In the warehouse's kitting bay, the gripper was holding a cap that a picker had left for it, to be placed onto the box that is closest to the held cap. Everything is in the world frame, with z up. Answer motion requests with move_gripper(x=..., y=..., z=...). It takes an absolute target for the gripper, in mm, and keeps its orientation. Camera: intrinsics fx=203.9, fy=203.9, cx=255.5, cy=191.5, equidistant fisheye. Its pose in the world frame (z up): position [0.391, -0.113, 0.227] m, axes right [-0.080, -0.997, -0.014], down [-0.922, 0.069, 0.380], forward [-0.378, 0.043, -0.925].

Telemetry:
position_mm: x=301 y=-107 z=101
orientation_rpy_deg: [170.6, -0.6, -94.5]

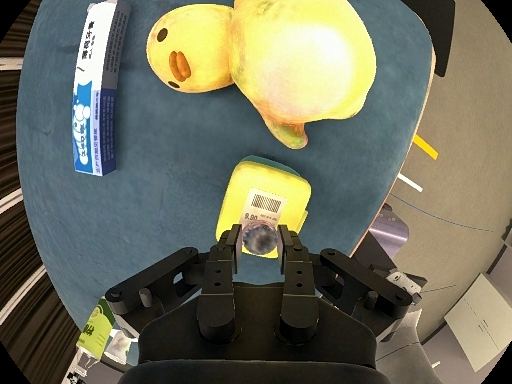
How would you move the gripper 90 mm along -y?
move_gripper(x=301, y=-197, z=101)
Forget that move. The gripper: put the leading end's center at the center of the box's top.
move_gripper(x=302, y=-108, z=78)
